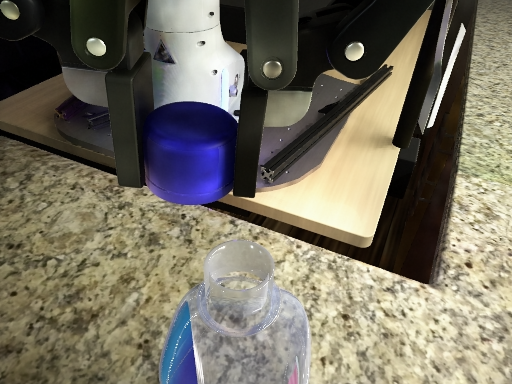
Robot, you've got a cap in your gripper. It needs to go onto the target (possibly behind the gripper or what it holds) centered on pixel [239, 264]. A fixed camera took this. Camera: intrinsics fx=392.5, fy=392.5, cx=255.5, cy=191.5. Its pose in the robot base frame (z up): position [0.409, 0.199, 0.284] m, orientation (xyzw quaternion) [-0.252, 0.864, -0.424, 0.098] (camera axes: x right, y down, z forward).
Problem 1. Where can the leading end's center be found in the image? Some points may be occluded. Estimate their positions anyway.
(191, 175)
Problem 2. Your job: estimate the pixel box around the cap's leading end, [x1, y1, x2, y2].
[144, 150, 236, 205]
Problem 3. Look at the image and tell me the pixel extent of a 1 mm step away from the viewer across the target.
2.2
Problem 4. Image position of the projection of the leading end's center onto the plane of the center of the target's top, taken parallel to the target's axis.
(195, 232)
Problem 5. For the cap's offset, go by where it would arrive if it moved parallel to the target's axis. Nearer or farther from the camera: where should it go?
nearer
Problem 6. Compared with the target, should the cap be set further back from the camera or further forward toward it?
Further forward
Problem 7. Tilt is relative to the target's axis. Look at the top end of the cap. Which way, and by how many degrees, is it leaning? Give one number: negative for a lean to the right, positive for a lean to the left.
-3°
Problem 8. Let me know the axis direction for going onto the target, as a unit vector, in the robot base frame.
[0.00, 0.00, -1.00]
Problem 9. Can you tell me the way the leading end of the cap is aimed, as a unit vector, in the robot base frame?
[0.06, 0.02, -1.00]
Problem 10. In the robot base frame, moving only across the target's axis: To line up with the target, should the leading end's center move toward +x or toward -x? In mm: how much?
-x, 23 mm
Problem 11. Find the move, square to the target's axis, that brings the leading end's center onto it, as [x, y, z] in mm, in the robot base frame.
[-22.9, 4.3, 0.0]
